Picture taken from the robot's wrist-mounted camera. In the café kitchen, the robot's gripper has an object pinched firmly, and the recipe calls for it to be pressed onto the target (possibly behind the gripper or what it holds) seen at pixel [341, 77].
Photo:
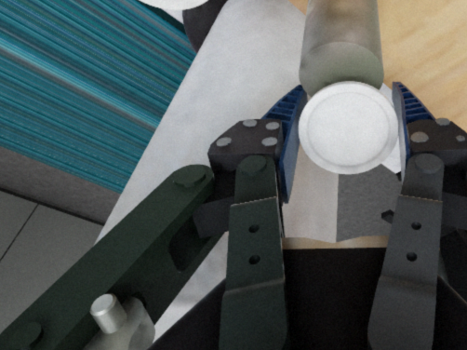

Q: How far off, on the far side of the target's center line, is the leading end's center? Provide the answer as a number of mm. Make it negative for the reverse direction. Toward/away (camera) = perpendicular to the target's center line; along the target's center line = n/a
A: 10.1
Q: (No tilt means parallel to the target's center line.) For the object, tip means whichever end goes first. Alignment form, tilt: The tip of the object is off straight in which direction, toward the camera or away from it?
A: The tip is off straight by 22° away from the camera.
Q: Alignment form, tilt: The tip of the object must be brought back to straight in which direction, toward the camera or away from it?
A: The tip must be brought back 22° toward the camera.
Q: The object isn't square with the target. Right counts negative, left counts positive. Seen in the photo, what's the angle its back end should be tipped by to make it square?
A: -2°
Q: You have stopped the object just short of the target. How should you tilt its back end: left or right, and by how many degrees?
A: Right, 2°
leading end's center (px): (349, 126)
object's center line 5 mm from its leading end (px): (348, 131)
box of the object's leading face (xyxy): [300, 80, 397, 168]
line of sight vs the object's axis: 26°
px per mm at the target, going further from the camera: 1.7
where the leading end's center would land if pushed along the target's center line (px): (348, 94)
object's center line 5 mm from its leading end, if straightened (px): (349, 135)
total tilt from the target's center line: 22°
